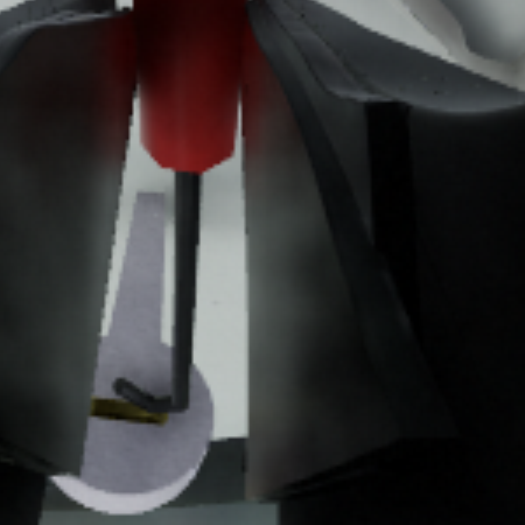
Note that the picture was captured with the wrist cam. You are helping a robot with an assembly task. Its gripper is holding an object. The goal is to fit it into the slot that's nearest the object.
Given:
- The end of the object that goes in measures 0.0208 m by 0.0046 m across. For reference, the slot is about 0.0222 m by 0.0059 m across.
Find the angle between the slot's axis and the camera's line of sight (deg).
22
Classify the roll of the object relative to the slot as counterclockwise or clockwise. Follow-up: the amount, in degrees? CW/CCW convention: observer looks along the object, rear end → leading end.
6 degrees clockwise
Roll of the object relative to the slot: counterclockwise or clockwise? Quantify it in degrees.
6 degrees clockwise
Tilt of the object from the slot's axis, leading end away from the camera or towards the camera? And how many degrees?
0 degrees
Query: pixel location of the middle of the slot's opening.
(126, 411)
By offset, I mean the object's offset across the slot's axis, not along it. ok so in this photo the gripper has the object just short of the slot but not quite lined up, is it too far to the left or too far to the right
too far to the right
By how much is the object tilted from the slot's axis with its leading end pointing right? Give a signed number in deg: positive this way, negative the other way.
6
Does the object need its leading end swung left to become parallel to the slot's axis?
Yes
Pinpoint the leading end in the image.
(152, 408)
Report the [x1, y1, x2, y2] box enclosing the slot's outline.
[87, 398, 165, 424]
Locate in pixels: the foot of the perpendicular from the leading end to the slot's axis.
(127, 405)
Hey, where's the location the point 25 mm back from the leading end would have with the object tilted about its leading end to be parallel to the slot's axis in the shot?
(161, 372)
